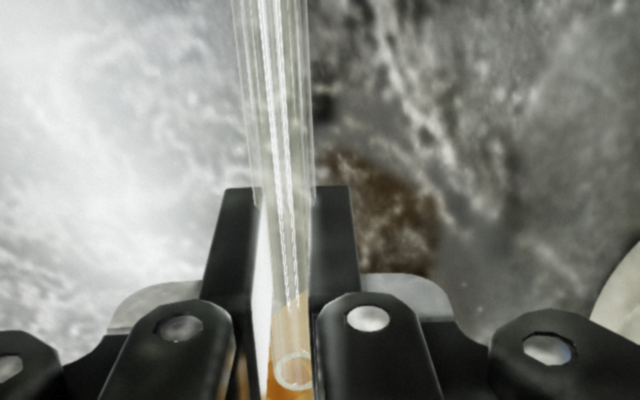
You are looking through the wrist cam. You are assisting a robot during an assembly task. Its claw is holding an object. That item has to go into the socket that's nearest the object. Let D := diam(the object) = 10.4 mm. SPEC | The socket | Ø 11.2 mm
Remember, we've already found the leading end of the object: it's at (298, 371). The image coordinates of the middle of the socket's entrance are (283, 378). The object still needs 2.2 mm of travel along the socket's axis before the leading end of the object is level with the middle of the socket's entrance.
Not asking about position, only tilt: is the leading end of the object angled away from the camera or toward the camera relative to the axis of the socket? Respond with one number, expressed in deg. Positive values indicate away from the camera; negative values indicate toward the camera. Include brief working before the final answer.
If it were straight, the object would be seen about 40° from end-on
It's seen about 40° from end-on
Its tail end leans 40 - 40 = 0°
Answer: 0
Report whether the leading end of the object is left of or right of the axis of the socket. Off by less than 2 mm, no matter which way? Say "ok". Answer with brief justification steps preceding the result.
Leading end at (298, 371), socket at (283, 378)
Gap along the axis ≈ 2.2 mm
Pushed straight in, it lands at (298, 378)
Its miss has a component of 15.5 px right
Scale that way ≈ 4.76 px/mm
Offset = 15.5 / 4.76 = 3.3 mm
Answer: Right
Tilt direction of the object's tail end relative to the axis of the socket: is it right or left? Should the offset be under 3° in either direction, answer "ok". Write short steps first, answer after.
Leading end at (298, 371)
50 mm back along its center line: (282, 166)
If it were straight, that would be at (308, 165)
The difference has a component of 25.9 px left
At about 6.15 px/mm, that's 25.9 / 6.15 = 4.2 mm
Its tail end leans asin(4.2 / 50) = 5° that way, so its leading end points right
Answer: Left
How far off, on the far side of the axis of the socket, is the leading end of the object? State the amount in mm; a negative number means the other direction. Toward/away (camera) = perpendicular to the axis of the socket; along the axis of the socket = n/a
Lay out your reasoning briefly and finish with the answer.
Leading end at (298, 371), socket at (283, 378)
Gap along the axis ≈ 2.2 mm
Pushed straight in, it lands at (298, 378)
Its miss has a component of 0.8 px away from the camera
Scale that way ≈ 3.82 px/mm
Offset = 0.8 / 3.82 = 0.2 mm
Answer: 0.2
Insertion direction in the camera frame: [-0.05, 0.83, 0.56]
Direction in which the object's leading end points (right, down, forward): [0.03, 0.82, 0.57]
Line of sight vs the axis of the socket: 40°
